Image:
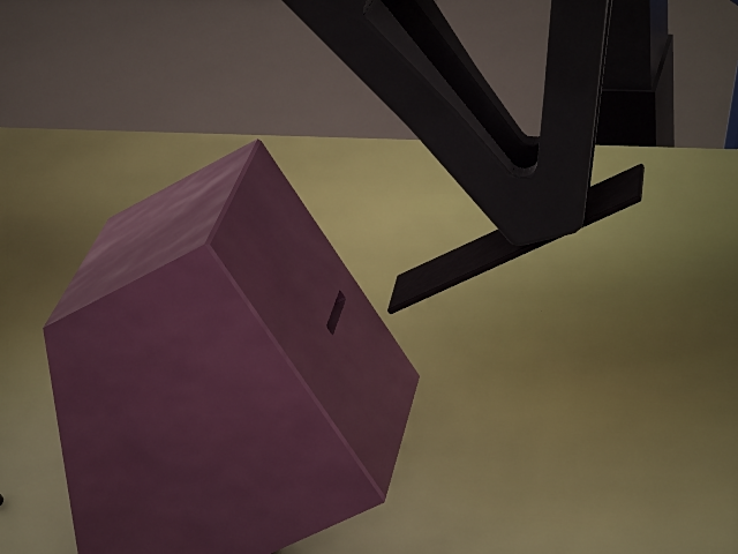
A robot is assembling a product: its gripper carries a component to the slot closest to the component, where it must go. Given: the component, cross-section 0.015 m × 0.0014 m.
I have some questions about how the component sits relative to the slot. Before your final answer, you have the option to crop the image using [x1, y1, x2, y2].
[280, 220, 550, 490]
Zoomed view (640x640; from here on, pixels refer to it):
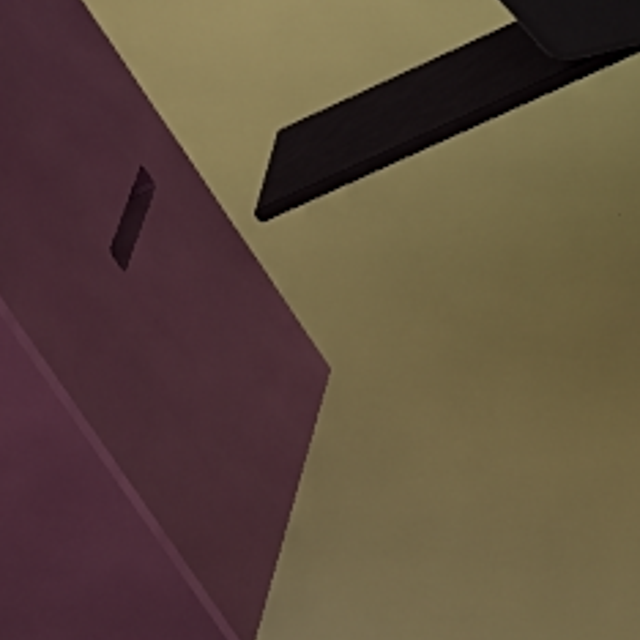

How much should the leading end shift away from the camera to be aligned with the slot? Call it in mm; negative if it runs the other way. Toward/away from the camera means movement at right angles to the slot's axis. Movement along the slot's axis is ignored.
-10.9
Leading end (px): (267, 177)
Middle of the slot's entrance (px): (133, 217)
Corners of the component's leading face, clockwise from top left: (275, 129), (283, 141), (259, 226), (251, 213)
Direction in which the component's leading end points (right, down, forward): [-0.85, 0.39, 0.36]
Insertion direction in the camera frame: [-0.83, 0.41, 0.37]
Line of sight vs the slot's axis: 67°
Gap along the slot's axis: 8.6 mm
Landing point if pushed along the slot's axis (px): (186, 216)
